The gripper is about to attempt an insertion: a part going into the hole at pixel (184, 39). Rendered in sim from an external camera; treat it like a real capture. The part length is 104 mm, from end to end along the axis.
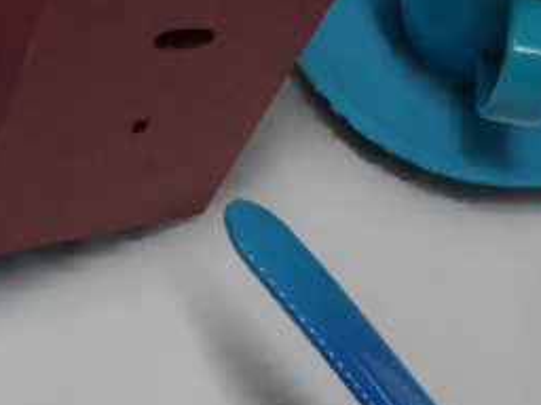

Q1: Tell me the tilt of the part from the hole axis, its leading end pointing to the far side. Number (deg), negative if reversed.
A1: -13
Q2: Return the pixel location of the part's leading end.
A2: x=232, y=203
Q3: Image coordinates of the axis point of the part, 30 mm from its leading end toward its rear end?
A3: x=357, y=354
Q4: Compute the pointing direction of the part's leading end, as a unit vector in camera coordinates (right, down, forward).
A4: [-0.63, -0.76, 0.14]
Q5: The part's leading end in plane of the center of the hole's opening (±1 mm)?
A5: no
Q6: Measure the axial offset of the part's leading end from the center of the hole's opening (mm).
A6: 29.7 mm
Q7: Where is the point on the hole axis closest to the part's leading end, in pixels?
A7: x=283, y=168
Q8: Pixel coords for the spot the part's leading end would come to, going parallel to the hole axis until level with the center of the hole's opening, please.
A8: x=136, y=70
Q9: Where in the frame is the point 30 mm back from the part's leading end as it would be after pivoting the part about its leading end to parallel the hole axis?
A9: x=343, y=357
